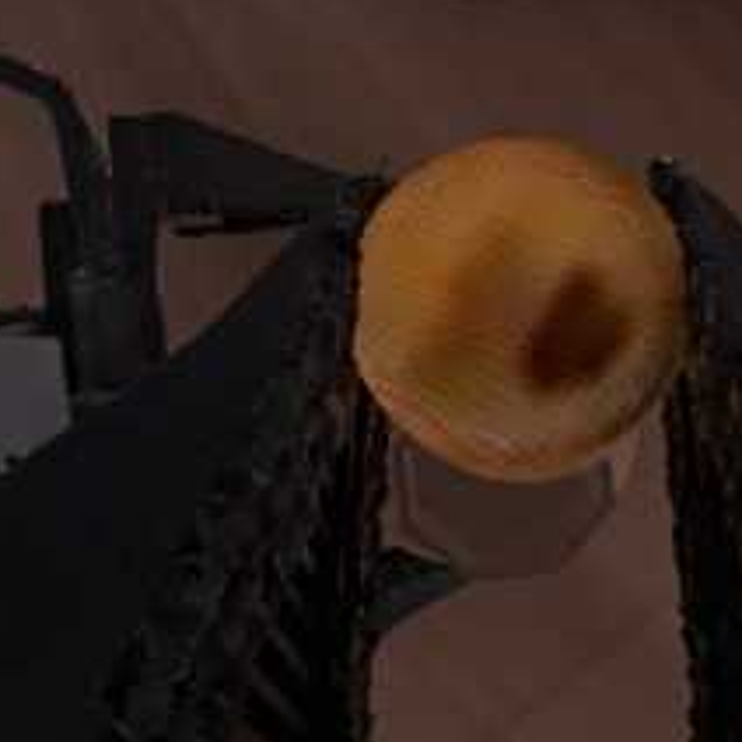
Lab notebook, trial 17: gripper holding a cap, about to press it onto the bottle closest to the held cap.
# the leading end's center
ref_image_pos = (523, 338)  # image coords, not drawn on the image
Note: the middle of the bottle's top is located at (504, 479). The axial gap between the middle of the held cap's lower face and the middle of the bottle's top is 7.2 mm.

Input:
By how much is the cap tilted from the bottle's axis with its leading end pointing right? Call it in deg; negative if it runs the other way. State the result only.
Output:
+6
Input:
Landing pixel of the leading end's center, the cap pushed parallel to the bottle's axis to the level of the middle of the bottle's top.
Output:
(517, 336)
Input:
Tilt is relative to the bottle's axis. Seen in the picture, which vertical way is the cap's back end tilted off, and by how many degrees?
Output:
Up, 14°
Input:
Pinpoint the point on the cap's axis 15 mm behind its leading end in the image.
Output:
(519, 303)
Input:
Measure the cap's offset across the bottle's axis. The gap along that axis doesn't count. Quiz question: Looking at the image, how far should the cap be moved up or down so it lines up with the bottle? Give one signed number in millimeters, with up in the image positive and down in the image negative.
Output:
-17 mm
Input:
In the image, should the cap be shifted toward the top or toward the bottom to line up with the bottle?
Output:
Toward the bottom
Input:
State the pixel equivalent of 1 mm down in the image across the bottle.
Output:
8.2
